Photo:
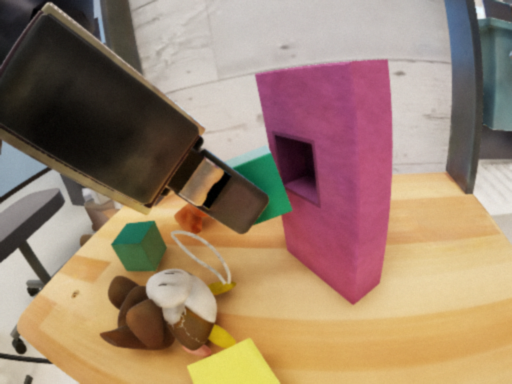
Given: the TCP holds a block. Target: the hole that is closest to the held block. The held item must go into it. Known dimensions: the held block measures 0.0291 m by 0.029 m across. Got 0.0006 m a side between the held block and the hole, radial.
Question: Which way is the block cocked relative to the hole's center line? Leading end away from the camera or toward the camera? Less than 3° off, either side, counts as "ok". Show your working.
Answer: If it were straight, the block would be seen about 63° from end-on
It's seen about 89° from end-on
Its rear end leans 89 - 63 = 26° away from the camera, so its leading end points toward the camera
Answer: Toward
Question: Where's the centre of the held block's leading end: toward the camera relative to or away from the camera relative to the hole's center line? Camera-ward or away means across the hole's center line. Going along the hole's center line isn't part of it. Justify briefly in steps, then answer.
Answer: Leading end at (278, 175), hole at (295, 167)
Gap along the axis ≈ 8.9 mm
Pushed straight in, it lands at (293, 169)
Its miss has a component of 2.9 px away from the camera
Scale that way ≈ 1.0 px/mm
Offset = 2.9 / 1.0 = 2.9 mm
Answer: Away
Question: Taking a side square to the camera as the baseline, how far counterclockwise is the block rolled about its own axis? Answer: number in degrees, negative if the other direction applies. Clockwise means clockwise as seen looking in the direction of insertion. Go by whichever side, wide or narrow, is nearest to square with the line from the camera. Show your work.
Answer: Across its leading end, its midline runs from (268, 148) to (288, 200)
Square to the camera, that would run from (268, 147) to (289, 202)
So it's rolled about 15° clockwise
Answer: -15
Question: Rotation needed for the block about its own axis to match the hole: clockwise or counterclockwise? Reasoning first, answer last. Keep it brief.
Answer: Across its leading end, its midline runs from (268, 148) to (288, 200)
Matched to the hole, that would run from (269, 149) to (287, 198)
So it's rolled about 11° counterclockwise
Answer: Clockwise
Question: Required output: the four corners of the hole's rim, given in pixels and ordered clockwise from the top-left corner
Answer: (274, 134), (311, 143), (317, 203), (283, 185)
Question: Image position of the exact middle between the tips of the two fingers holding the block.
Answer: (244, 208)
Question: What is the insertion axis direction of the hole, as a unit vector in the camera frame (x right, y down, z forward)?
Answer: [0.86, -0.37, 0.35]
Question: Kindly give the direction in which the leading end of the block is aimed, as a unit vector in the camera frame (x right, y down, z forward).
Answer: [0.93, -0.36, -0.09]
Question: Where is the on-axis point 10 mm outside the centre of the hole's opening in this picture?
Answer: (279, 174)
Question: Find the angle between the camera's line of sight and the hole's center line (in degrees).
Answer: 59°
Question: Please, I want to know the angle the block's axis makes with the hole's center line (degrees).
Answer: 26°
